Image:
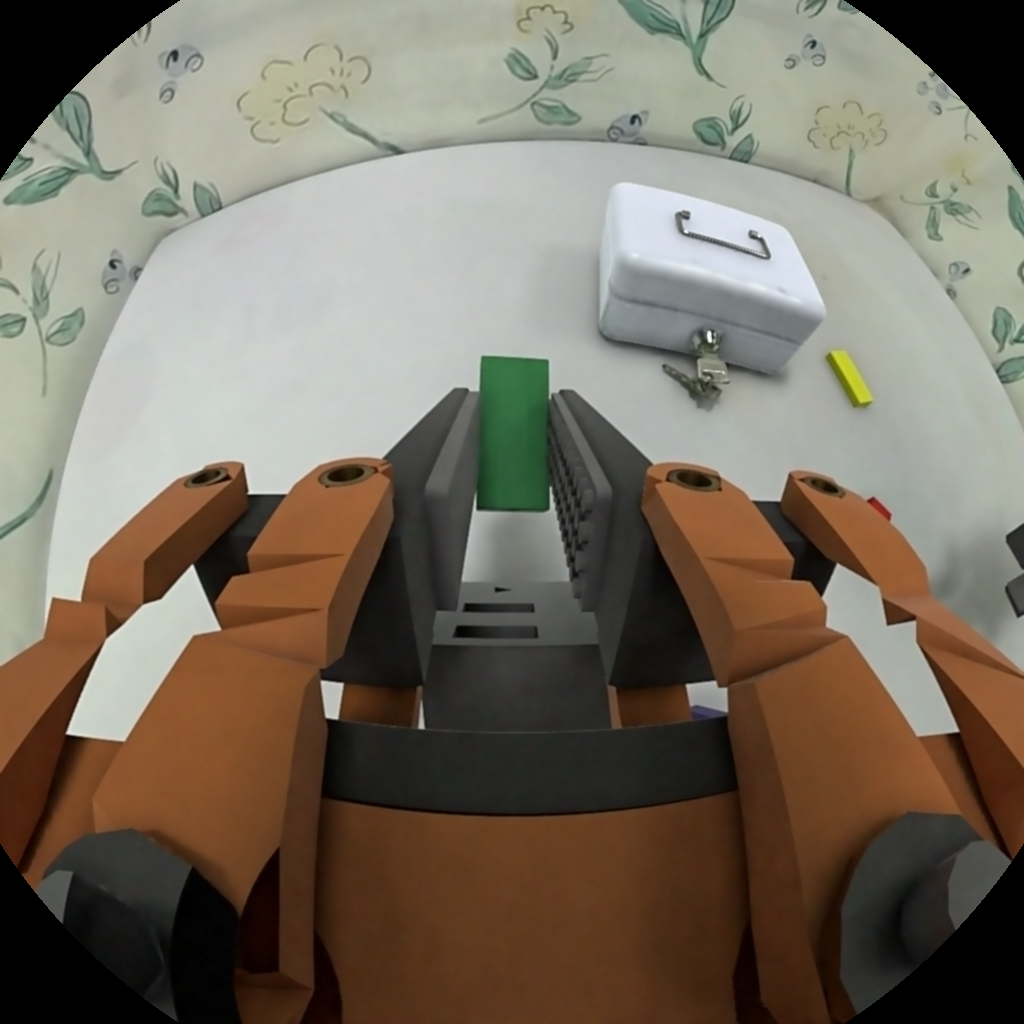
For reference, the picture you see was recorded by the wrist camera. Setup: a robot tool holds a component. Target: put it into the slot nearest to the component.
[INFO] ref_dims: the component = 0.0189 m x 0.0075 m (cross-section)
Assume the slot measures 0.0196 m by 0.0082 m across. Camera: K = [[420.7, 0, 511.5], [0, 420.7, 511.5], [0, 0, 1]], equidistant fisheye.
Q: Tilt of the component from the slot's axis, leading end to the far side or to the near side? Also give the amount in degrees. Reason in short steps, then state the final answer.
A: If it were straight, the component would be seen about 84° from end-on
It's seen about 96° from end-on
Its rear end leans 96 - 84 = 12° to the far side, so its leading end points to the near side
So: Near side, 12 deg
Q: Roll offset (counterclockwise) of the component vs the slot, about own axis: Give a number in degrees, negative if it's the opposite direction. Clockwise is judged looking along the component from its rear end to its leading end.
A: 6
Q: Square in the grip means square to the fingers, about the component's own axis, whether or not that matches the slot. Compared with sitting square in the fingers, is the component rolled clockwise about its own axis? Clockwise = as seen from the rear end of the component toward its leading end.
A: No
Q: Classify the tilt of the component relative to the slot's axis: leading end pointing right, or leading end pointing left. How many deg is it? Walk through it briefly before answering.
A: Leading end at [512, 510]
30 mm back along its center line: [513, 402]
If it were straight, that would be at [511, 396]
The difference has a component of 2.0 px right
At about 3.73 px/mm, that's 2.0 / 3.73 = 0.5 mm
Its rear end leans asin(0.5 / 30) = 1° that way, so its leading end points left
So: Left, 1 deg
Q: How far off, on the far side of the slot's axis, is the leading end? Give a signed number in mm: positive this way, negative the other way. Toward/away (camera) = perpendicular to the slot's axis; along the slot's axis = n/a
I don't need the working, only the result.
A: -0.1
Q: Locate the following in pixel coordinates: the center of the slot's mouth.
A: [498, 607]
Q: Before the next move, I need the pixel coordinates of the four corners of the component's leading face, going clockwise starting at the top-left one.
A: [476, 508], [550, 510], [545, 513], [475, 511]
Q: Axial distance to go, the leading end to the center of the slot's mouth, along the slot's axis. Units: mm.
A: 26.6 mm
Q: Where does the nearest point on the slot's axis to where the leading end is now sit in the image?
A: [497, 510]
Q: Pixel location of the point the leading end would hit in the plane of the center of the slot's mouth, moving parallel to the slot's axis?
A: [512, 607]
